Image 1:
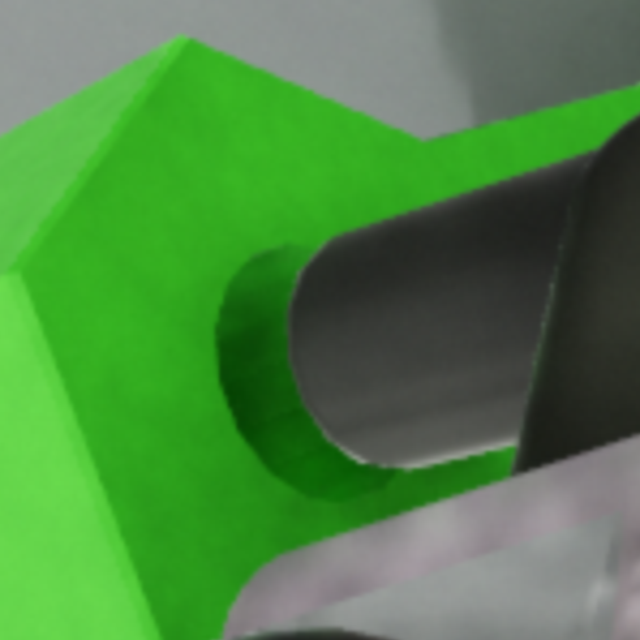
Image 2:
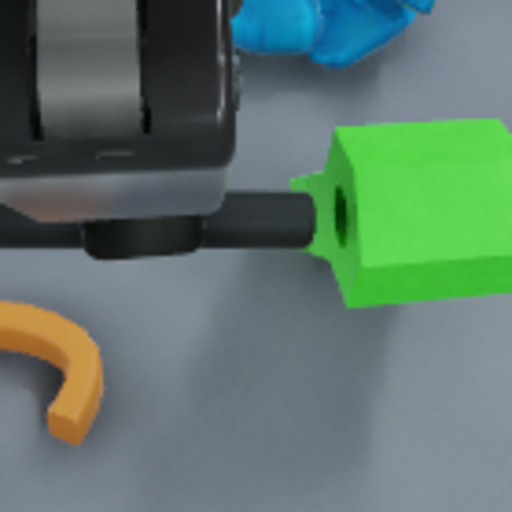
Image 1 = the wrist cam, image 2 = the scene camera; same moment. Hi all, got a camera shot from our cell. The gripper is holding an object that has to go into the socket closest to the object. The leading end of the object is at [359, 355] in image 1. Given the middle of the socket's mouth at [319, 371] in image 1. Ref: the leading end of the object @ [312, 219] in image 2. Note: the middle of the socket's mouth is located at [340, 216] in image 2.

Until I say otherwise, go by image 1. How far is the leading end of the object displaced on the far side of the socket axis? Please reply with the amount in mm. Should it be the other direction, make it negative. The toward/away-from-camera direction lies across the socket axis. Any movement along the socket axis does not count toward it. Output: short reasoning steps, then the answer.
Image 1: leading end at [359, 355], socket at [319, 371]
Image 2: leading end at [312, 219], socket at [340, 216]
Let g be the gap along the axis, d the offset away from image 1's camera, and s the offset downward in image 1
s ≈ 0.0 mm
In image 1 it looks 2.1 mm out along the axis: 0.72 g + 0.7 d = 2.1
In image 2 it looks 5.9 mm out along the axis: 0.98 g + 0.21 d = 5.9
Solving: g = 6.9 mm, d = -4.1 mm
So: -4.1
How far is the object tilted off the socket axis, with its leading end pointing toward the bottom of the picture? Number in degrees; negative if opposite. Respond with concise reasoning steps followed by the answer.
Leading end at [359, 355]
10 mm back along its center line: [509, 312]
If it were straight, that would be at [506, 295]
The difference has a component of 16.1 px toward the bottom of the picture
At about 21.7 px/mm, that's 16.1 / 21.7 = 0.7 mm
Its back end leans asin(0.7 / 10) = 4° that way, so its leading end points toward the top of the picture
So: -4
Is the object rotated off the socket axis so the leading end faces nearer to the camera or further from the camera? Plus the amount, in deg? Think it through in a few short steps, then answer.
If it were straight, the object would be seen about 47° from end-on
It's seen about 46° from end-on
Its back end leans 47 - 46 = 1° nearer to the camera, so its leading end points further from the camera
So: 1° further
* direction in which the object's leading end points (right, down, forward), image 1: [-0.74, 0.24, 0.63]
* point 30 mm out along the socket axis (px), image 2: [199, 227]
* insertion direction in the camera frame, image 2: [0.98, -0.05, 0.19]
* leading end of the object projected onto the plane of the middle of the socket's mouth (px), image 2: [344, 217]
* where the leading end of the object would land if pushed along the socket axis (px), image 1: [265, 392]
